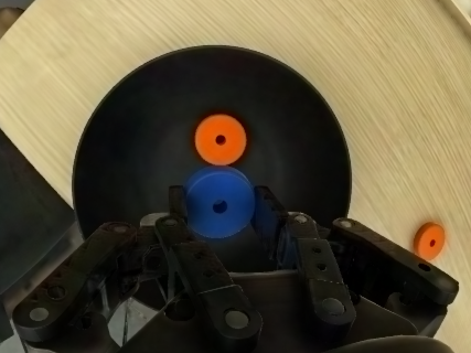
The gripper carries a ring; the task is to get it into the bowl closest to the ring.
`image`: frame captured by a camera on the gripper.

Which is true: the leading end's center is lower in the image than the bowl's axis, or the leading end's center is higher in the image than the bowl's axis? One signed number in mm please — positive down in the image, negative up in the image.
-2
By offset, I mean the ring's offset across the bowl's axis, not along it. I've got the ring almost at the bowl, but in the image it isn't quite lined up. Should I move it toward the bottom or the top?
bottom
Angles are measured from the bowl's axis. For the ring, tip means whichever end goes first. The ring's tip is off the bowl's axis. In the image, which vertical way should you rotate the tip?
Down
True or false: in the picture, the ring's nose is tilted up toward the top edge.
True
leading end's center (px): x=216, y=198
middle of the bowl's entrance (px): x=215, y=194
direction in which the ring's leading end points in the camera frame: [-0.04, -0.37, 0.93]
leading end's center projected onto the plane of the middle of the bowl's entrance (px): x=214, y=191
